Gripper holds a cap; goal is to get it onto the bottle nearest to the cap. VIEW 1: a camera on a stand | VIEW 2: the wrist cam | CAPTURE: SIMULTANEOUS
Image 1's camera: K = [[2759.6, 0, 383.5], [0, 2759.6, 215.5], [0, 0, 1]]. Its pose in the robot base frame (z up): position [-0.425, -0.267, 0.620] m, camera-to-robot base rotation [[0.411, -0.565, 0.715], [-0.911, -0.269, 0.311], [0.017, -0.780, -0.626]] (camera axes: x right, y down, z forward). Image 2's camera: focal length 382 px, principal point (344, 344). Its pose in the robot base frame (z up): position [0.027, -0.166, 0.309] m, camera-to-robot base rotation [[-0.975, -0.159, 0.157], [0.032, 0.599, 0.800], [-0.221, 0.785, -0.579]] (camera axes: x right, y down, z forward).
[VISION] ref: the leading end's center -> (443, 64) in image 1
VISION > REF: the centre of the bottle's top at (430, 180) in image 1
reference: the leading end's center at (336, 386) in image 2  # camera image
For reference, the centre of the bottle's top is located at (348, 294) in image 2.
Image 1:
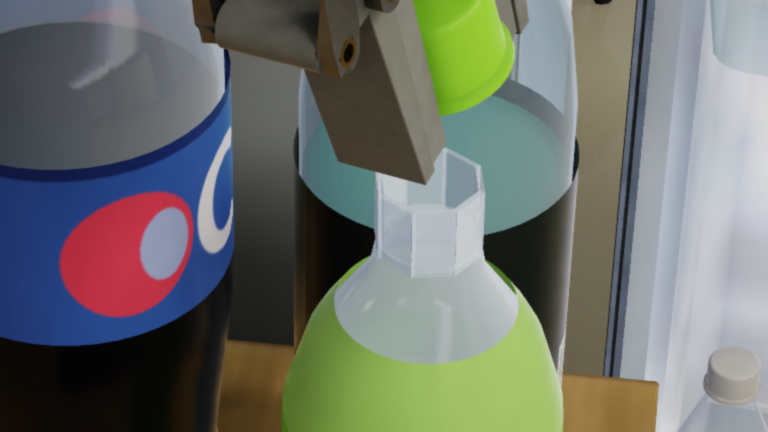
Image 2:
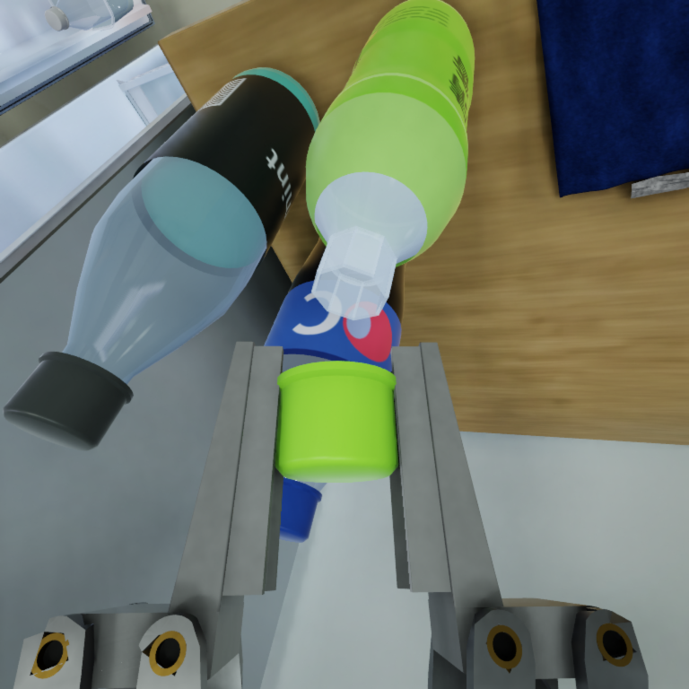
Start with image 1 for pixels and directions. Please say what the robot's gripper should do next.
Tilt the cap's rear end 14° to the right and 9° away from the viewer, pivoting on its leading end. Move the cap 2.0 mm to the left and 6.4 mm away from the viewer. Then guide it straight on.
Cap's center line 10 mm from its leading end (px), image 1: (433, 32)
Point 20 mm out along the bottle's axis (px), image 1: (432, 112)
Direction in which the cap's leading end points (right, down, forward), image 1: [0.23, 0.67, 0.71]
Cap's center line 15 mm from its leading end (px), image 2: (336, 442)
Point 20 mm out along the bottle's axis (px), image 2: (335, 340)
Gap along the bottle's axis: 38.2 mm
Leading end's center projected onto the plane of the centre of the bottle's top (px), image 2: (363, 287)
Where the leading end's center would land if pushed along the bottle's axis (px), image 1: (438, 197)
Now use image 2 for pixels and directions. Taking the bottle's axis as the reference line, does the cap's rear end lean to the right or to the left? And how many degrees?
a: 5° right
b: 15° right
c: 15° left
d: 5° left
b
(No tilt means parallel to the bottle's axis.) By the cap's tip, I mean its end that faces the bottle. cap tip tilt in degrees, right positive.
-15
